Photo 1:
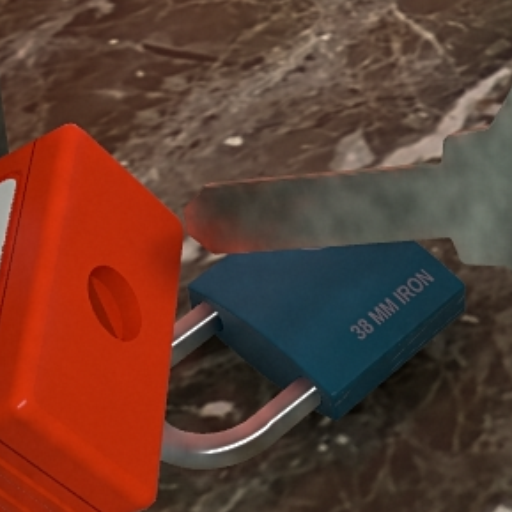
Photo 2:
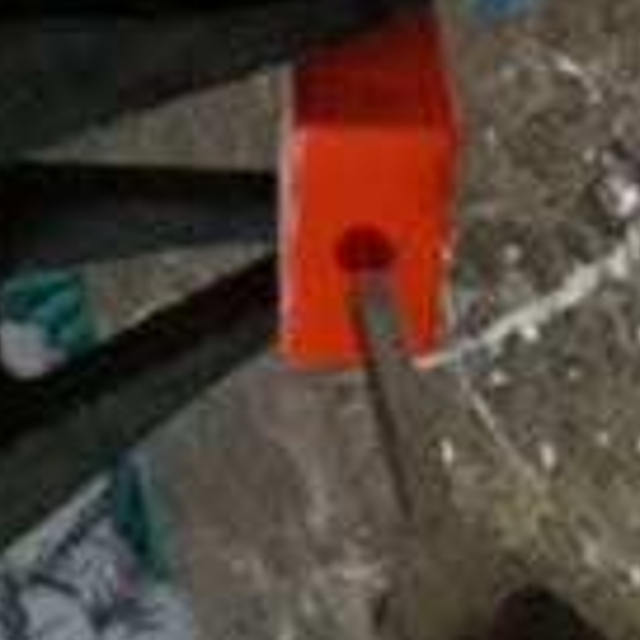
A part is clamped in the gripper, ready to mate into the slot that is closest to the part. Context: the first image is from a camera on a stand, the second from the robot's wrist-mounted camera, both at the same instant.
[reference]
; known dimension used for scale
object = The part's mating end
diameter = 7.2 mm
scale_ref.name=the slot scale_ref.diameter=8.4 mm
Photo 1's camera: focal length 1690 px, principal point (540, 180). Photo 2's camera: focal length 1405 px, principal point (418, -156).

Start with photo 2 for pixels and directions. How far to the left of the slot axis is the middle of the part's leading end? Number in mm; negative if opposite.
0.4
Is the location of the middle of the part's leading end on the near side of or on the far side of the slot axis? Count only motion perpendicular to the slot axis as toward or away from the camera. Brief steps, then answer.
Photo 2: leading end at (364, 274), slot at (366, 251)
Photo 1: leading end at (189, 220), slot at (114, 303)
Let g be the gap along the axis, d the offset away from photo 2's camera, and s the offset to the right in photo 2
s ≈ -0.4 mm
In photo 2 it looks 2.6 mm out along the axis: 0.68 g + 0.73 d = 2.6
In photo 1 it looks 10.2 mm out along the axis: 0.85 g - 0.37 d + 0.38 s = 10.2
Solving: g = 9.8 mm, d = -5.5 mm
Final answer: Near side
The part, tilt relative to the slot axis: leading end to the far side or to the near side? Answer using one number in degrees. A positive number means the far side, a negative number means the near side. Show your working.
If it were straight, the part would be seen about 44° from end-on
It's seen about 61° from end-on
Its rear end leans 61 - 44 = 17° to the far side, so its leading end points to the near side
Final answer: -17
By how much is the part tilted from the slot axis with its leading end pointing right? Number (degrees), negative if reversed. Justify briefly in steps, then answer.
Leading end at (364, 274)
30 mm back along its center line: (434, 532)
If it were straight, that would be at (381, 496)
The difference has a component of 50.4 px right
At about 10.04 px/mm, that's 50.4 / 10.04 = 5.0 mm
Its rear end leans asin(5.0 / 30) = 10° that way, so its leading end points left
Final answer: -10
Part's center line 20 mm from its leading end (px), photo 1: (366, 205)
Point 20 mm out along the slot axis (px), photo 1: (276, 226)
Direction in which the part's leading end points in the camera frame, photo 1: [-0.94, 0.08, 0.34]
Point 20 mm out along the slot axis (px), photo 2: (376, 377)
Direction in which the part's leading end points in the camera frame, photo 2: [-0.26, -0.66, 0.71]
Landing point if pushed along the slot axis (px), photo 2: (360, 217)
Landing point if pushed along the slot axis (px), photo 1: (113, 257)
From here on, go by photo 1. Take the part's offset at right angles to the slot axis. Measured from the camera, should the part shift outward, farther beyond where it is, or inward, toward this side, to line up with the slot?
Inward
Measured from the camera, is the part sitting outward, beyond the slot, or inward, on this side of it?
Outward
